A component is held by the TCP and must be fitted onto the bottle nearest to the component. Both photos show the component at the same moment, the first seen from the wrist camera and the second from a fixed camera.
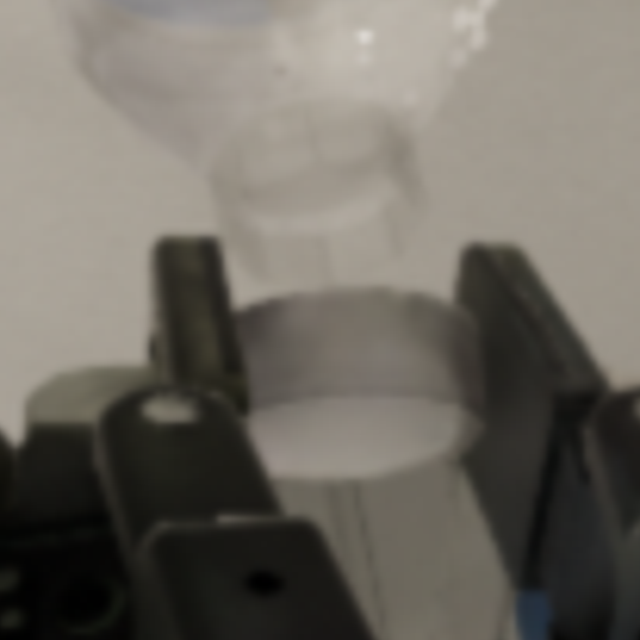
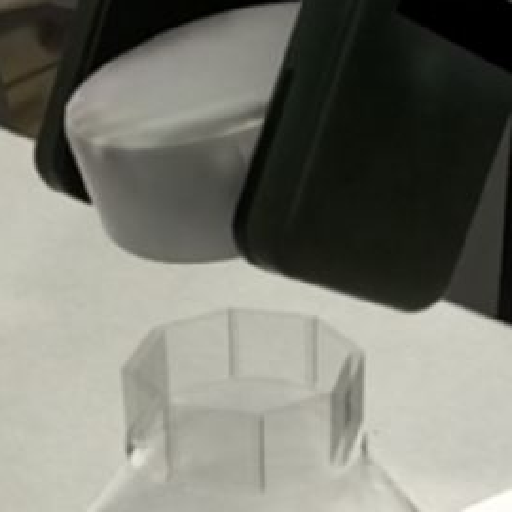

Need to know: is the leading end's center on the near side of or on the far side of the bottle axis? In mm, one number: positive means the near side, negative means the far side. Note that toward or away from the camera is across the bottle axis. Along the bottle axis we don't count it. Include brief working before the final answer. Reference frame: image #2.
Image #2: leading end at [252, 184], bottle at [244, 359]
Image #1: leading end at [340, 336], bottle at [326, 228]
Let g be the gap along the axis, d the offset away from image #2's camera, and s the offset to the right in image #2
s ≈ 1.3 mm
In image #2 it looks 16.6 mm out along the axis: 0.88 g + 0.47 d = 16.6
In image #1 it looks 11.5 mm out along the axis: 0.8 g - 0.49 d - 0.36 s = 11.5
Solving: g = 17.0 mm, d = 3.4 mm
Answer: -3.4
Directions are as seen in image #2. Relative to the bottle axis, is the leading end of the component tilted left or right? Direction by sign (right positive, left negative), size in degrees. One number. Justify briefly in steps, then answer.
Leading end at [252, 184]
10 mm back along its center line: [223, 87]
If it were straight, that would be at [250, 80]
The difference has a component of 26.4 px left
At about 11.02 px/mm, that's 26.4 / 11.02 = 2.4 mm
Its back end leans asin(2.4 / 10) = 14° that way, so its leading end points right
Answer: +14
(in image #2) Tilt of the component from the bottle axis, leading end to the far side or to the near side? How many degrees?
Far side, 5°
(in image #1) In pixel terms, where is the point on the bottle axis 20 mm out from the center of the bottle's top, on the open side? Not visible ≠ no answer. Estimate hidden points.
[356, 374]
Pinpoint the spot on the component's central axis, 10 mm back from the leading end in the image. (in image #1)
[344, 425]
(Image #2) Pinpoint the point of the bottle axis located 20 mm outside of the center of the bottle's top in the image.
[238, 166]
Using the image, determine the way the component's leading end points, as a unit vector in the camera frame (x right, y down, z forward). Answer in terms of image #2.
[0.24, 0.77, 0.59]
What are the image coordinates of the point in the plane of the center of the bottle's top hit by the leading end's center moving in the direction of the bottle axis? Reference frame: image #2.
[257, 344]
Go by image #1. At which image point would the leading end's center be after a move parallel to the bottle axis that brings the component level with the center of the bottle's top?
[315, 212]
